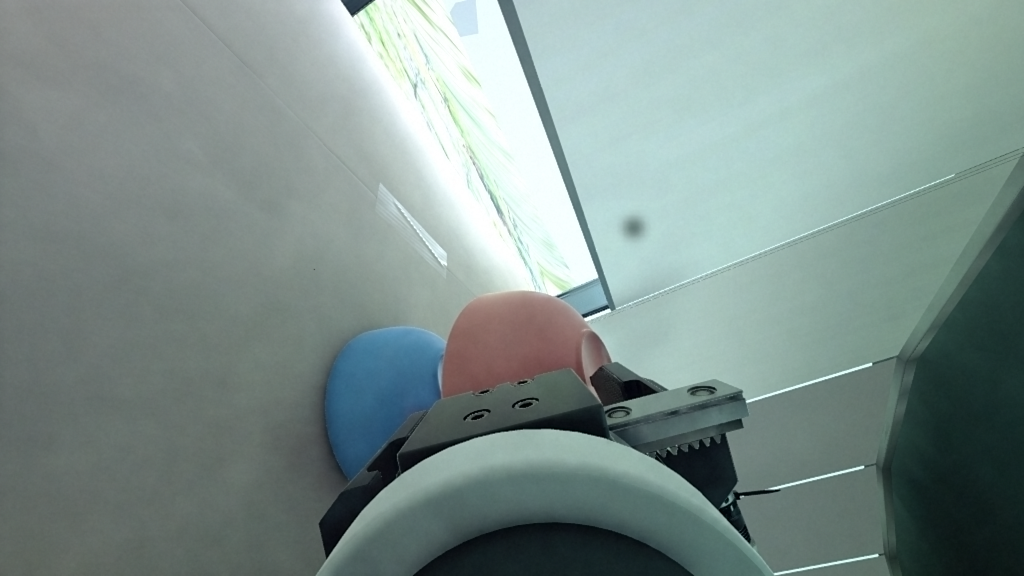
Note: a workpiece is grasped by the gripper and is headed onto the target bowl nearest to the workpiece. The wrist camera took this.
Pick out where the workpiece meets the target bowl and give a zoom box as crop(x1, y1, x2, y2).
crop(350, 250, 670, 570)
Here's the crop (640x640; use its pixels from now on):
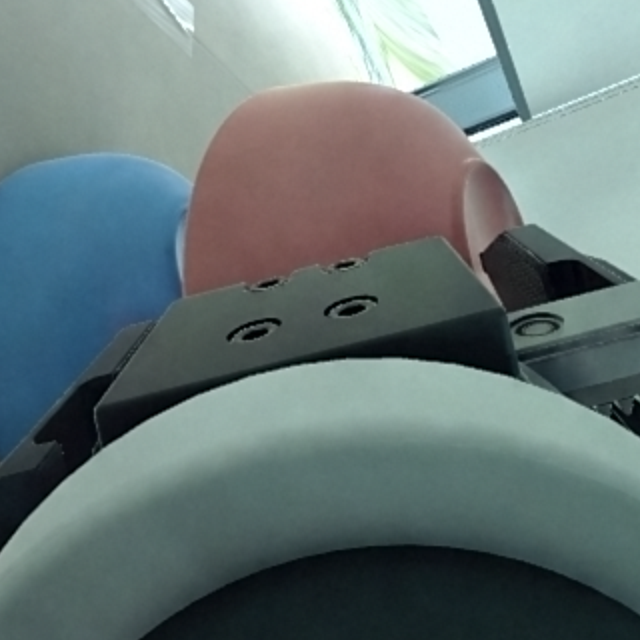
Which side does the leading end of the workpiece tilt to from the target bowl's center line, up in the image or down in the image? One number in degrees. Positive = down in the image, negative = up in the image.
-7
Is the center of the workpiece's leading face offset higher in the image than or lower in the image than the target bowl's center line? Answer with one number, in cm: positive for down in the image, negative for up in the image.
1.86
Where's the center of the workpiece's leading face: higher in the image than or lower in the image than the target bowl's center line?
lower
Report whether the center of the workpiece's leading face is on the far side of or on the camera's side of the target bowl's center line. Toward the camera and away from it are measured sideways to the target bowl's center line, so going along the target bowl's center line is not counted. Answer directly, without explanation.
camera's side
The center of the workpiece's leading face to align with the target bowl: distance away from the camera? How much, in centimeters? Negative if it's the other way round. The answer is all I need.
2.51
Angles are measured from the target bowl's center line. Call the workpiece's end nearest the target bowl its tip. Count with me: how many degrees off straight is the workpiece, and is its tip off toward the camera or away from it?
16 degrees, away from the camera.
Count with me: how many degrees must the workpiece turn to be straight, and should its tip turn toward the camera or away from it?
16 degrees, toward the camera.
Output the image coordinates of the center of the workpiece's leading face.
(334, 282)
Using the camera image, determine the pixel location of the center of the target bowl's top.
(213, 268)
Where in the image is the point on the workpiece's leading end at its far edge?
(418, 249)
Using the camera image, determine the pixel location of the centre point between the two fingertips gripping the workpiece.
(334, 308)
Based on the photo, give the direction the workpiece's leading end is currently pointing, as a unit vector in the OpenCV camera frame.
[-0.81, 0.31, 0.50]
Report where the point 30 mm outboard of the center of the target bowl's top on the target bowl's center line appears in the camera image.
(281, 243)
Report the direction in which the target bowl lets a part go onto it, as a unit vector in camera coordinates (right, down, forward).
[-0.89, 0.39, 0.22]
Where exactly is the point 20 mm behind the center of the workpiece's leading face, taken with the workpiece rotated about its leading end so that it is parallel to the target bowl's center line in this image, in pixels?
(390, 261)
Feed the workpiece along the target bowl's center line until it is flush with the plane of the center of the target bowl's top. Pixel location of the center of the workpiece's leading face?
(195, 331)
